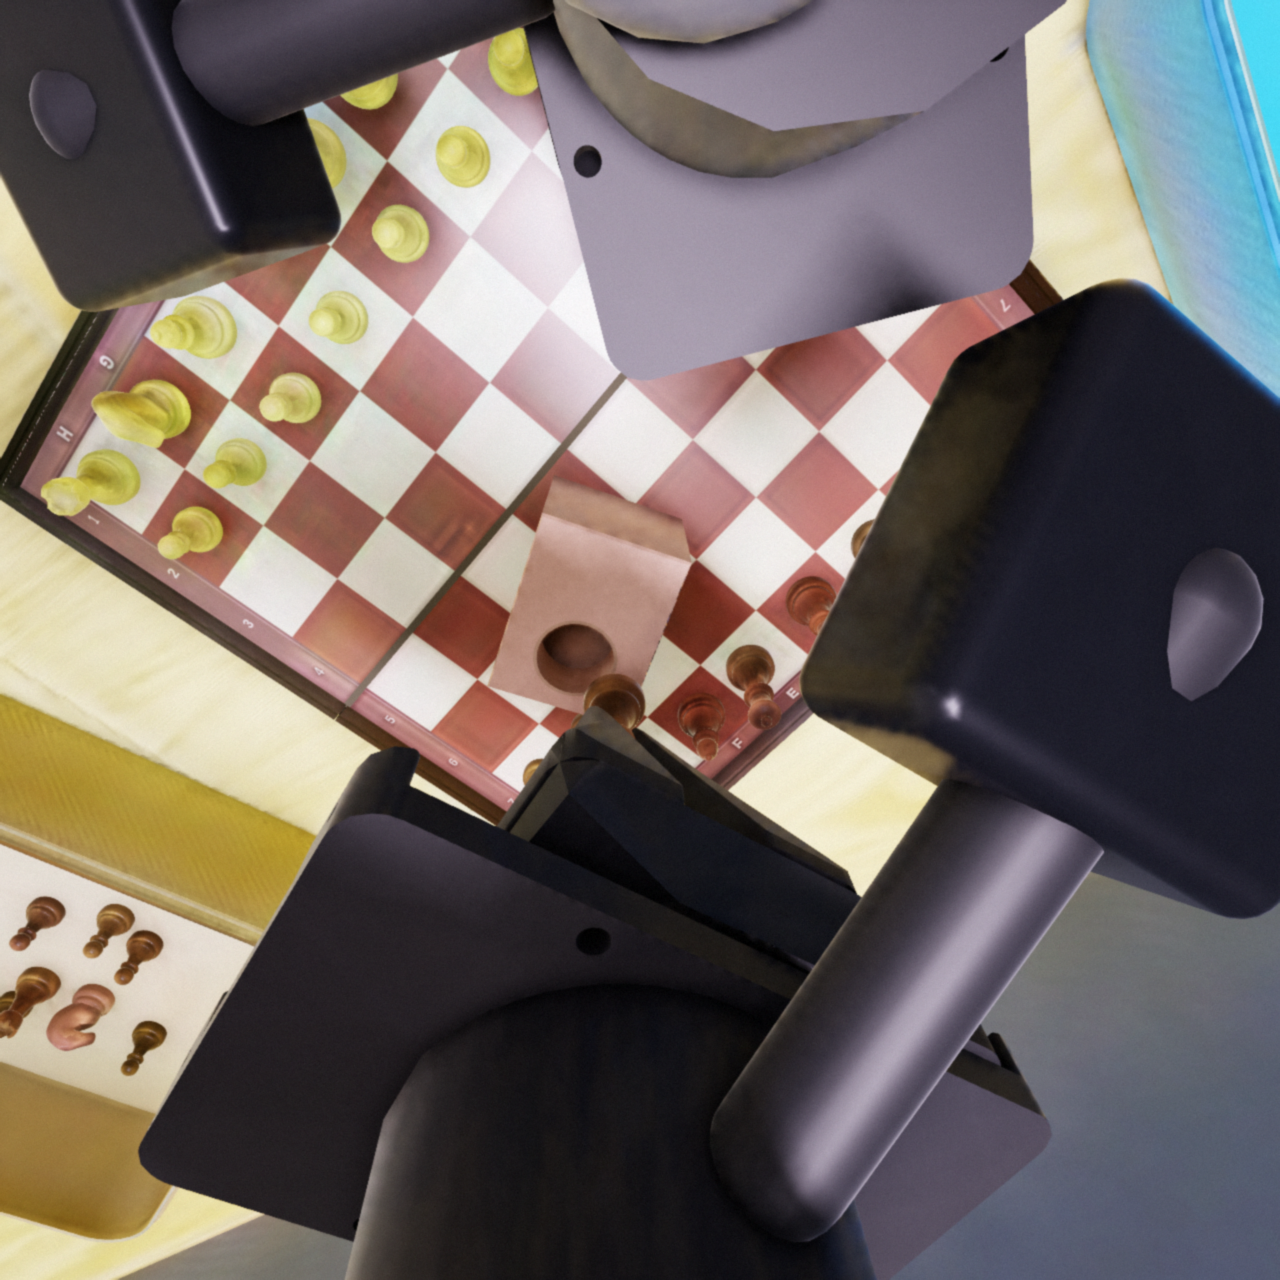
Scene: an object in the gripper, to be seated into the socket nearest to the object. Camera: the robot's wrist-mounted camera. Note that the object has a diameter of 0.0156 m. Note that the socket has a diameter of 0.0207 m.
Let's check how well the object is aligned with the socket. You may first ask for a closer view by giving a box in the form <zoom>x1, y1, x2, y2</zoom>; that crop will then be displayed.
<zoom>490, 570, 750, 830</zoom>
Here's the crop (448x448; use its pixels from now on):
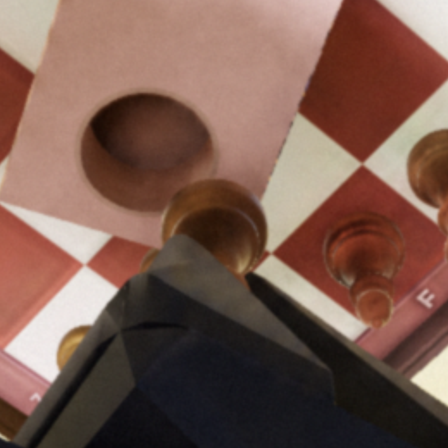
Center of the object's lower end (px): [214, 223]
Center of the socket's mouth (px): [146, 153]
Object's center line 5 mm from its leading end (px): [214, 240]
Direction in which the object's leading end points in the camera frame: [-0.04, -0.42, 0.91]
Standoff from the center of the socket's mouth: 15.4 mm
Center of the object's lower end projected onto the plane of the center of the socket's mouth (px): [215, 175]
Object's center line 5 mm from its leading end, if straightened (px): [213, 241]
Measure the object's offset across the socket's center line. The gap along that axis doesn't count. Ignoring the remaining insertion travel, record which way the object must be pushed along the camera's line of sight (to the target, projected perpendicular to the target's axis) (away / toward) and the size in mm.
Toward, 3.0 mm
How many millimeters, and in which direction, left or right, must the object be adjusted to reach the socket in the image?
10.8 mm, left
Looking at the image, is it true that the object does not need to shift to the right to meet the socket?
Yes
